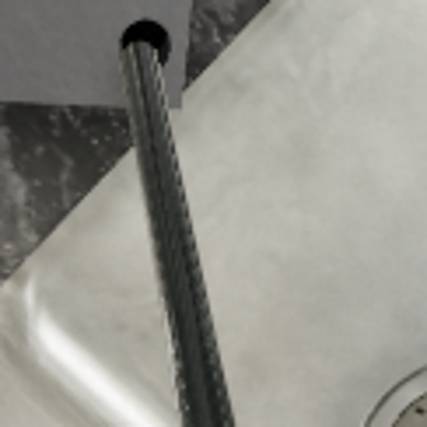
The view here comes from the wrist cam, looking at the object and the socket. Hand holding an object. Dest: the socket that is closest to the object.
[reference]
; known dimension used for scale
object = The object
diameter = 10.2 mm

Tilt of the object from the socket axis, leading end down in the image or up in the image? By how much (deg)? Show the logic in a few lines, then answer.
Leading end at (138,60)
50 mm back along its center line: (155,150)
If it were straight, that would be at (141,89)
The difference has a component of 62.5 px down in the image
At about 4.39 px/mm, that's 62.5 / 4.39 = 14.2 mm
Its rear end leans asin(14.2 / 50) = 16° that way, so its leading end points up in the image
Final answer: up, 16°
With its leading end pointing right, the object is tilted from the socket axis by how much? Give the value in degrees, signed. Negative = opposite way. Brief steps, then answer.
Leading end at (138,60)
50 mm back along its center line: (155,150)
If it were straight, that would be at (141,89)
The difference has a component of 17.2 px right
At about 4.13 px/mm, that's 17.2 / 4.13 = 4.2 mm
Its rear end leans asin(4.2 / 50) = 5° that way, so its leading end points left
Final answer: -5
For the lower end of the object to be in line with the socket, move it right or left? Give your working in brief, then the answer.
Leading end at (138,60), socket at (144,47)
Gap along the axis ≈ 3.9 mm
Pushed straight in, it lands at (138,58)
Its miss has a component of 6.1 px left
Scale that way ≈ 3.57 px/mm
Offset = 6.1 / 3.57 = 1.7 mm
Final answer: right
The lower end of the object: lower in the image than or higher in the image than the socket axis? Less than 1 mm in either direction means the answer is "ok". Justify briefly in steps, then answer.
Leading end at (138,60), socket at (144,47)
Gap along the axis ≈ 3.9 mm
Pushed straight in, it lands at (138,58)
Its miss has a component of 10.5 px down in the image
Scale that way ≈ 3.92 px/mm
Offset = 10.5 / 3.92 = 2.7 mm
Final answer: lower
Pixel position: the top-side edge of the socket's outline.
(146,19)
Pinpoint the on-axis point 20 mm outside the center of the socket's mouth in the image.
(146,57)
